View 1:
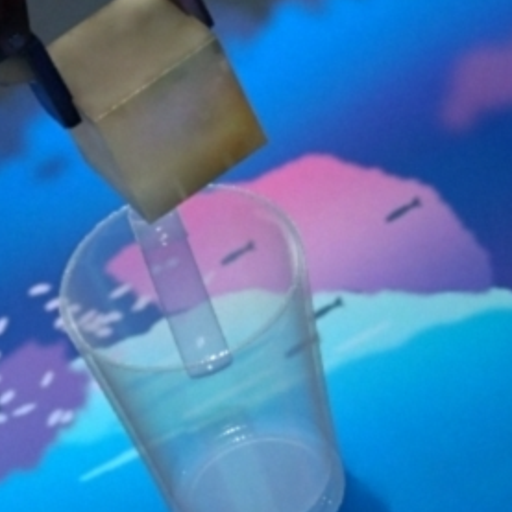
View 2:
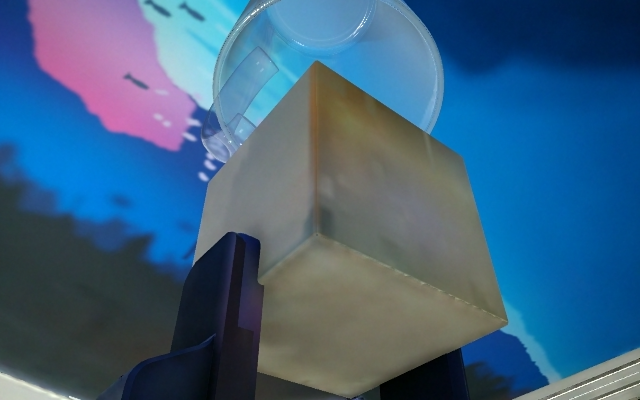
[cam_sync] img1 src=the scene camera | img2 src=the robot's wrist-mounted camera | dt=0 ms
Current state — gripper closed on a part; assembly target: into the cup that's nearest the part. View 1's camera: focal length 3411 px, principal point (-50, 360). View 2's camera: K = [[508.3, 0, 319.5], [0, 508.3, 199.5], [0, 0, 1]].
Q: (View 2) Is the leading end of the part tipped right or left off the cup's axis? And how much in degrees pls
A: right, 1.3 degrees

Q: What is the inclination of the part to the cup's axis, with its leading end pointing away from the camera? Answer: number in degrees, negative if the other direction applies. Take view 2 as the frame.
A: -8.2

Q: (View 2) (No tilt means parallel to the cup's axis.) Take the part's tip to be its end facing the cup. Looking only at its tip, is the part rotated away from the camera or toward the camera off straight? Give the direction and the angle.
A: Toward the camera, 8.2°

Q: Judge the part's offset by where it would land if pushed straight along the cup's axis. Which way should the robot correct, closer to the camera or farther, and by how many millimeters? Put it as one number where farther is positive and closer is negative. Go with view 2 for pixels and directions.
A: +15 mm

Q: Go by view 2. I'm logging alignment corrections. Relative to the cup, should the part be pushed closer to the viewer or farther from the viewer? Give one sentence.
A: It should be pushed farther from the viewer.
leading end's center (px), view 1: (175, 152)
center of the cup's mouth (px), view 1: (179, 274)
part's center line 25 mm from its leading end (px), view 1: (149, 100)
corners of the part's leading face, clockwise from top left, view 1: (84, 162), (200, 81), (270, 142), (150, 226)
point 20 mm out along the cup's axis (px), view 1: (166, 237)
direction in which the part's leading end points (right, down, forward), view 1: [0.40, 0.67, 0.62]
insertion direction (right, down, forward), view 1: [0.29, 0.65, 0.71]
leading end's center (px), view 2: (332, 169)
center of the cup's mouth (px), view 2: (328, 102)
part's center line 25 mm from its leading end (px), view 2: (335, 241)
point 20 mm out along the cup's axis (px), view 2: (330, 129)
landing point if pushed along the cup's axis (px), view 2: (325, 67)
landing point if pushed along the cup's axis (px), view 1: (219, 276)
